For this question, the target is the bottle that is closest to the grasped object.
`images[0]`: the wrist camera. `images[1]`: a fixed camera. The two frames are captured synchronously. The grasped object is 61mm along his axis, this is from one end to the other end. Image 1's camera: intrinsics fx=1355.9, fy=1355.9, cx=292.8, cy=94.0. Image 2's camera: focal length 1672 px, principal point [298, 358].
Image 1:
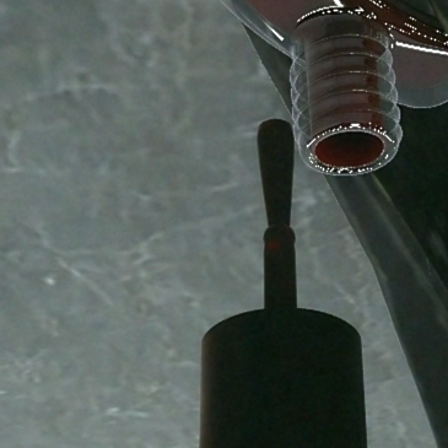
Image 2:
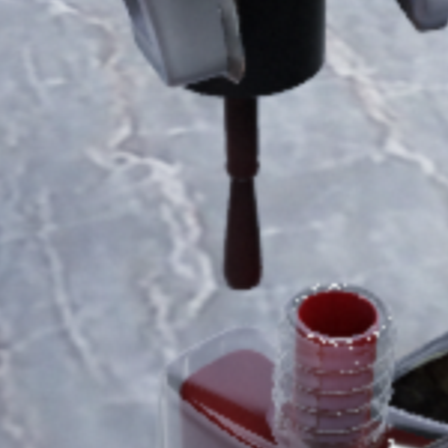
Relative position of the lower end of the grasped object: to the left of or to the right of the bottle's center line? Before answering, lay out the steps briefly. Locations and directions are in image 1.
Leading end at [275, 124], bottle at [349, 150]
Gap along the axis ≈ 0.4 mm
Pushed straight in, it lands at [275, 122]
Its miss has a component of 72.7 px to the left
Scale that way ≈ 9.37 px/mm
Offset = 72.7 / 9.37 = 7.8 mm
Final answer: left

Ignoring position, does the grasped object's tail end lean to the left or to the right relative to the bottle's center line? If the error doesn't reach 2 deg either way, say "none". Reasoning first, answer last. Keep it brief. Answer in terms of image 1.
Leading end at [275, 124]
30 mm back along its center line: [280, 394]
If it were straight, that would be at [282, 399]
The difference has a component of 1.9 px to the left
At about 10.85 px/mm, that's 1.9 / 10.85 = 0.2 mm
Its tail end leans asin(0.2 / 30) = 0° that way
Final answer: none

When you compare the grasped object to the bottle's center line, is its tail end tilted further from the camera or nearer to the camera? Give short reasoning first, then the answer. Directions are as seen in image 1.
If it were straight, the grasped object would be seen about 58° from end-on
It's seen about 55° from end-on
Its tail end leans 58 - 55 = 3° nearer to the camera, so its leading end points further from the camera
Final answer: nearer

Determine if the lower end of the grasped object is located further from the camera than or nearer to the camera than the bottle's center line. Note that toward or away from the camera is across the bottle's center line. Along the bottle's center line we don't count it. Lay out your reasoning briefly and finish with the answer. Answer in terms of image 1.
Image 1: leading end at [275, 124], bottle at [349, 150]
Image 2: leading end at [242, 283], bottle at [337, 313]
Let g be the gap along the axis, d the offset away from image 1's camera, and s the offset to the right in image 1
s ≈ -7.8 mm
In image 1 it looks -3.1 mm out along the axis: 0.86 g + 0.52 d + 0.02 s = -3.1
In image 2 it looks 2.5 mm out along the axis: 0.78 g - 0.6 d + 0.21 s = 2.5
Solving: g = 0.4 mm, d = -6.4 mm
Final answer: nearer
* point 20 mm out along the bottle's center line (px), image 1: [359, 320]
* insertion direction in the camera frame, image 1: [-0.03, -0.83, 0.55]
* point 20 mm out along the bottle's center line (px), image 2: [345, 138]
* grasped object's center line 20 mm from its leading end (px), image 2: [239, 105]
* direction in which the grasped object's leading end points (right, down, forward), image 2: [-0.01, 0.78, 0.62]
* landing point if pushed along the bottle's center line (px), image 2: [242, 286]

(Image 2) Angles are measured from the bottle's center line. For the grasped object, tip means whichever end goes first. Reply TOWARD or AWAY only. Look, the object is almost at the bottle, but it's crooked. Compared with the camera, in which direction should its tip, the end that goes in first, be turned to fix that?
AWAY

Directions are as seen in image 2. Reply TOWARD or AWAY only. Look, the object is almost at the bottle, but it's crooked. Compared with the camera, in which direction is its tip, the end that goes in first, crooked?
TOWARD

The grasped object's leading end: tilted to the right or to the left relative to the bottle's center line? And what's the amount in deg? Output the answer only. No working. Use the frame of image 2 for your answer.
right, 1 deg
